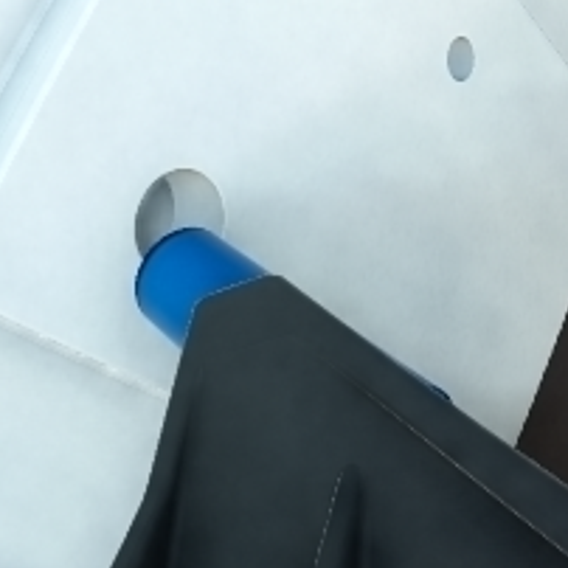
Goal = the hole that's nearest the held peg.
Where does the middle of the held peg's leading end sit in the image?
(182, 277)

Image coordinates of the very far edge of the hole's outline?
(222, 236)

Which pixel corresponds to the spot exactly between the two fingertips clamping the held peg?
(279, 320)

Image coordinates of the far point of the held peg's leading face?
(224, 288)

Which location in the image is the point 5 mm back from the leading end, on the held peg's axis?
(199, 291)

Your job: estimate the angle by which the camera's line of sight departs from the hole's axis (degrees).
37 degrees

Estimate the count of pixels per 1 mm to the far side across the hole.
5.2

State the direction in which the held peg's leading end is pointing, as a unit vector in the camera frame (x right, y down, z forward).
[-0.59, -0.35, 0.72]

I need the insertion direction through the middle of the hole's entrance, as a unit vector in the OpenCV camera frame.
[-0.71, -0.16, 0.69]

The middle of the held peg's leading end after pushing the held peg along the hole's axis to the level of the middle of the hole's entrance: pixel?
(153, 268)

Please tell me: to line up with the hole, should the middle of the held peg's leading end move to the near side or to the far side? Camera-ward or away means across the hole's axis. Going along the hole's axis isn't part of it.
Far side

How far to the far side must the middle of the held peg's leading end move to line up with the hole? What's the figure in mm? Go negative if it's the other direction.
3.0

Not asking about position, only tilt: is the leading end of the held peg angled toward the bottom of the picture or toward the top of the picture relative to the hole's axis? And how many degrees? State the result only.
Up, 13 degrees

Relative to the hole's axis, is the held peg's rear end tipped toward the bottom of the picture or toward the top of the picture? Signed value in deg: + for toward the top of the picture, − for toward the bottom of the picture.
-13

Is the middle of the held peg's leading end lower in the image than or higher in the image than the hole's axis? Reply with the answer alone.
Lower

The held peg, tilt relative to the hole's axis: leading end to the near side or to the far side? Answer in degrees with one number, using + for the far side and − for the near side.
3

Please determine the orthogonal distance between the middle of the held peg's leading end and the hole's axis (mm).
8.2 mm
